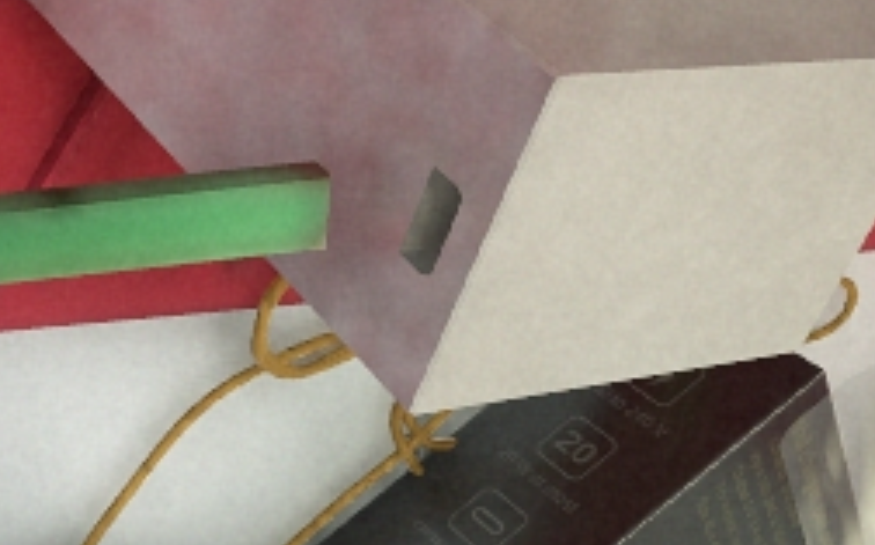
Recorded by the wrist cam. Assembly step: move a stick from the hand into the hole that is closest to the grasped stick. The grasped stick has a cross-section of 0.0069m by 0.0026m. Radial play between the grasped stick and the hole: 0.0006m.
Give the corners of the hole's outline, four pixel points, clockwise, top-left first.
[433, 165], [465, 194], [428, 281], [398, 252]

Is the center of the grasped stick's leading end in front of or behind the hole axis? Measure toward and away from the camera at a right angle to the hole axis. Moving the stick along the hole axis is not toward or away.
Behind

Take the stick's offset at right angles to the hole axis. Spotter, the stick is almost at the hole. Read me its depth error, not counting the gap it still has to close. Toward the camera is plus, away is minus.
-5.4 mm

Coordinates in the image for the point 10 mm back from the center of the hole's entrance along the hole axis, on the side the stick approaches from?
[327, 234]

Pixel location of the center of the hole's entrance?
[431, 224]

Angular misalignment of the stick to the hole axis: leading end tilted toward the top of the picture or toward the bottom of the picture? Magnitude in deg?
0°

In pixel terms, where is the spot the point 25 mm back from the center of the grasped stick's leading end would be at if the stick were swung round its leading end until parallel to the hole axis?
[52, 236]

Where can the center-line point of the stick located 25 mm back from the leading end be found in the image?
[52, 238]

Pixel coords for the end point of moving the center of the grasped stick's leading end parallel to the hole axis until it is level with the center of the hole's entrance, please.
[382, 204]

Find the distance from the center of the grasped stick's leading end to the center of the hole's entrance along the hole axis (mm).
5.3 mm

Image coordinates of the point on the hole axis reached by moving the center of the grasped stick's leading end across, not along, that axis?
[377, 229]

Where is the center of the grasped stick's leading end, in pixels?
[329, 209]

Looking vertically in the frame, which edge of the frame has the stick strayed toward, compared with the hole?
The top edge

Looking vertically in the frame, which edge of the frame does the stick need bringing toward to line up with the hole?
The bottom edge

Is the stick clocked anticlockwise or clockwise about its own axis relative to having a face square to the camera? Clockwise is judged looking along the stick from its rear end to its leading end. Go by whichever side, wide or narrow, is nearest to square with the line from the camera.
Clockwise

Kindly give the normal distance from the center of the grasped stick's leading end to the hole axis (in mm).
5.7 mm
